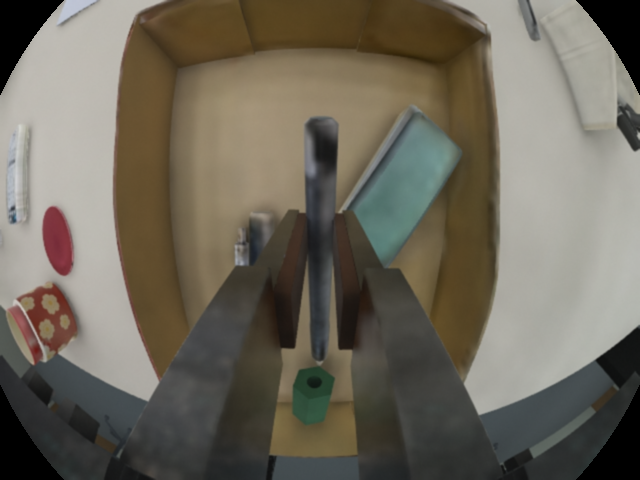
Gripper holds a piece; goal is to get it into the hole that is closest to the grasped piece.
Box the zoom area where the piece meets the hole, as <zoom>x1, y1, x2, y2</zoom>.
<zoom>260, 300, 360, 400</zoom>
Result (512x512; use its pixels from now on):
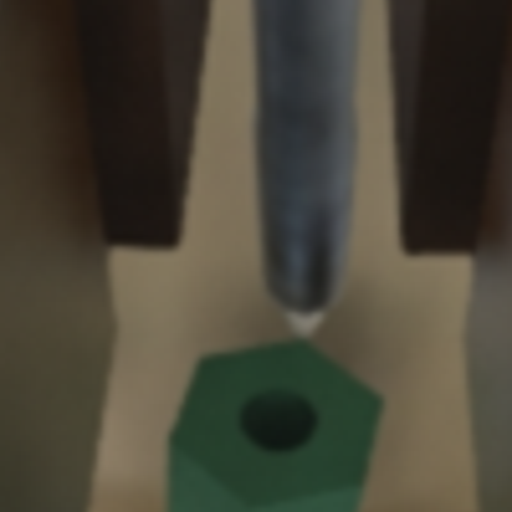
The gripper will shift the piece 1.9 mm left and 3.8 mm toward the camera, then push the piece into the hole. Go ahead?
No. Swing the piece's back end 3 deg right and 15 deg away from the camera, pivoting on its leading end. Then make that move, and push it straight in.
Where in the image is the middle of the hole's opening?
[278, 420]
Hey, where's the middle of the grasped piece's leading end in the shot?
[304, 335]
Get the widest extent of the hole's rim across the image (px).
78
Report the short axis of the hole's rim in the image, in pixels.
62
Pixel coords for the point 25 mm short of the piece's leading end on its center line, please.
[304, 263]
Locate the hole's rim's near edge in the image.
[273, 451]
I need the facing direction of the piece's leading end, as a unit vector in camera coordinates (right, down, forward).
[0.00, 0.78, 0.62]
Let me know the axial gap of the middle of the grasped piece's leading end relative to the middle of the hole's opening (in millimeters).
18.1
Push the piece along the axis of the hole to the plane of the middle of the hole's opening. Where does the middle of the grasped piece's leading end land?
[293, 401]
